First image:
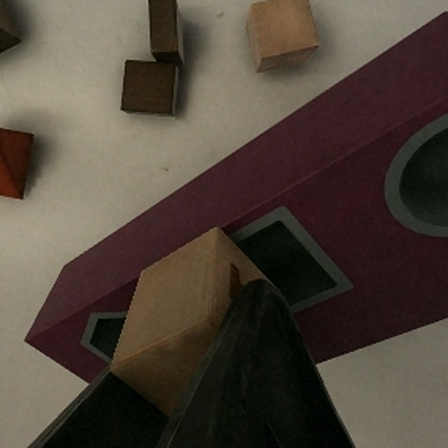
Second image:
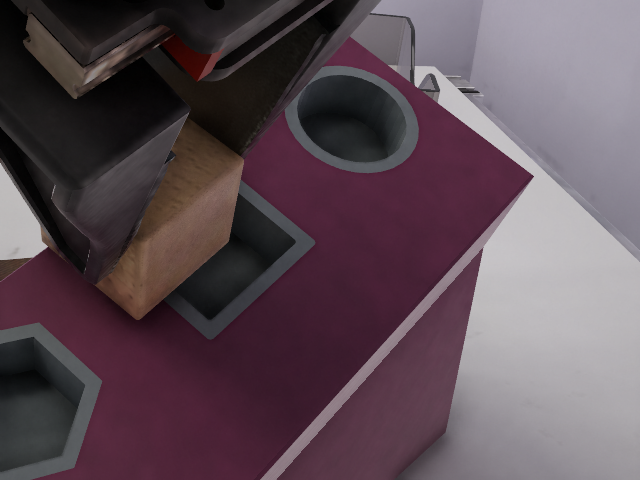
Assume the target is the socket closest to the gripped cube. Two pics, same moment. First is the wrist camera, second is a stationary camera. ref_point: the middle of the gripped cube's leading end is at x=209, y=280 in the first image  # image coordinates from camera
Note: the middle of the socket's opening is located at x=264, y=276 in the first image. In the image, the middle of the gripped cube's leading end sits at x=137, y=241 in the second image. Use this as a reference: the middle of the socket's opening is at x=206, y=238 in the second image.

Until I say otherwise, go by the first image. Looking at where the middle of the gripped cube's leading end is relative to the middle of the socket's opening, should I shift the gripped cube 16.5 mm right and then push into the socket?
Not yet. Swing the gripped cube's back end 3 deg to the far side, pivoting on its leading end. Then make that move, and slide it straight in.
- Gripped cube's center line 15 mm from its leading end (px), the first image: x=205, y=325
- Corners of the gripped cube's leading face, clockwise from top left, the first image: x=140, y=270, x=217, y=224, x=280, y=290, x=203, y=327
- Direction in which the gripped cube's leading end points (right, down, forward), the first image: [0.12, -0.42, 0.90]
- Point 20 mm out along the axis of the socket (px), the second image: x=218, y=188
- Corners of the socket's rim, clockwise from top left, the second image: x=111, y=234, x=203, y=164, x=297, y=241, x=209, y=321
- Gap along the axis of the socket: 1.6 mm
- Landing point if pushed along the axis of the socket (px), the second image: x=136, y=245
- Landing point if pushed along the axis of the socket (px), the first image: x=209, y=276
